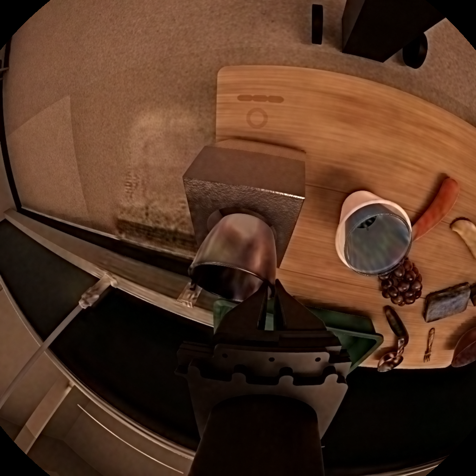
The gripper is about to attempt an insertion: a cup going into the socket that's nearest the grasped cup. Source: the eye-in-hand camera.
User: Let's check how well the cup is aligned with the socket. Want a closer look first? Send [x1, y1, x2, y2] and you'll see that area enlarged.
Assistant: [170, 140, 350, 320]
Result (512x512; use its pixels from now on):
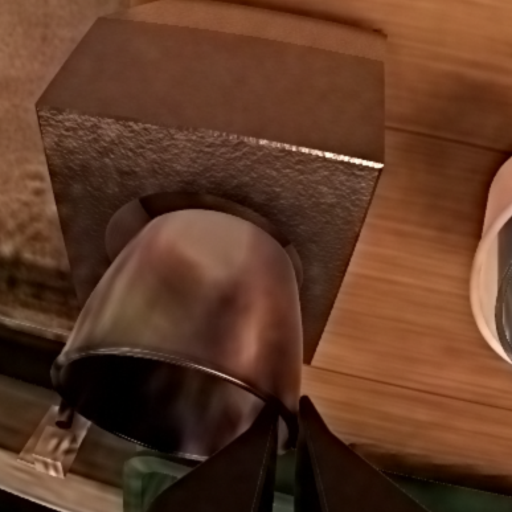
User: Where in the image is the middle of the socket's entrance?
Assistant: (201, 265)
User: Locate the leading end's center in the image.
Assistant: (214, 260)
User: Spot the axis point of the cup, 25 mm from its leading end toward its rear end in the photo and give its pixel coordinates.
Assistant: (197, 322)
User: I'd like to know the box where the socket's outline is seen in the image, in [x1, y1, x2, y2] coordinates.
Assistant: [105, 191, 302, 322]
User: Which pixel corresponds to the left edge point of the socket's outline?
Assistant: (105, 237)
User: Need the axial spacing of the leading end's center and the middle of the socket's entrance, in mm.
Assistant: 5.1 mm
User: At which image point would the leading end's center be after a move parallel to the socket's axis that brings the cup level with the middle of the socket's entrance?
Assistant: (218, 248)
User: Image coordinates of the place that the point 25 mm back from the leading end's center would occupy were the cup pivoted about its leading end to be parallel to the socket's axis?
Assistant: (197, 321)
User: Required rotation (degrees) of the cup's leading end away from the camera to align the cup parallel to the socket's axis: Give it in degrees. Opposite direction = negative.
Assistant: 1
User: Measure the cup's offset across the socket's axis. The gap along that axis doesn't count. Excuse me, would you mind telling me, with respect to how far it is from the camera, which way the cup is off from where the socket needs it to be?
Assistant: Too near the camera
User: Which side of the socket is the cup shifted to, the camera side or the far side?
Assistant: The camera side, 11.4 mm.
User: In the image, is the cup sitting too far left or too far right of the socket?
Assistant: Right
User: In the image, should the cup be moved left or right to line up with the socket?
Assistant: Left
